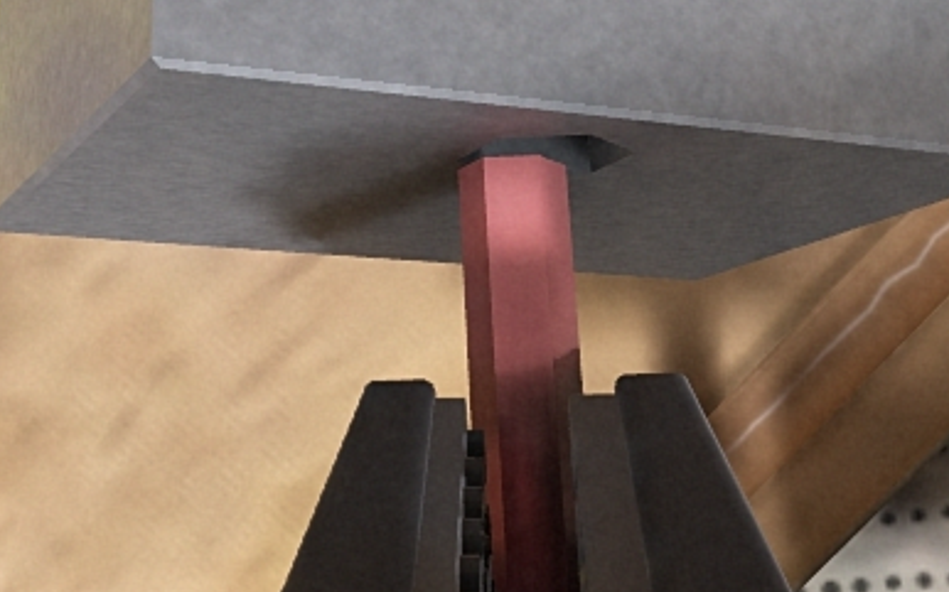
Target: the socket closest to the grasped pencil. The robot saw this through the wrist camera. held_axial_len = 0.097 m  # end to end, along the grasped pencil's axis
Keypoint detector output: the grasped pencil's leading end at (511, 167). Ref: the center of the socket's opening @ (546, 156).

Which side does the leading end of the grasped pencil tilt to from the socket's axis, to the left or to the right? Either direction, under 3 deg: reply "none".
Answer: none

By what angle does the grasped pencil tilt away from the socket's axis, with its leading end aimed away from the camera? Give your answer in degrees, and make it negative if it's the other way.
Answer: -1

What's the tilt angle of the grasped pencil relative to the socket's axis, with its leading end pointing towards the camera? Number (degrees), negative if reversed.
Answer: 1

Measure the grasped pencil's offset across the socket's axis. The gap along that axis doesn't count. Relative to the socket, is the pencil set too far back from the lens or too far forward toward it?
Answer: Too far forward toward the lens, 2.3 mm.

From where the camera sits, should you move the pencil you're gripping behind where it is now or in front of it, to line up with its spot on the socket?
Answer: Behind

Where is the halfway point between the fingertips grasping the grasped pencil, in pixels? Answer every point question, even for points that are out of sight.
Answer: (535, 564)

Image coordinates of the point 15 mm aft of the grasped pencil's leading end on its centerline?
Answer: (525, 389)

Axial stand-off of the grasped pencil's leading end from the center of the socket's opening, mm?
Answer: 1.3 mm

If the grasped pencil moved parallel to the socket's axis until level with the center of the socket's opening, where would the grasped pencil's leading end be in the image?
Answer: (510, 150)

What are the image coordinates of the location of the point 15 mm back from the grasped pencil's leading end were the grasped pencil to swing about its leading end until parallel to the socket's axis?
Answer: (528, 388)
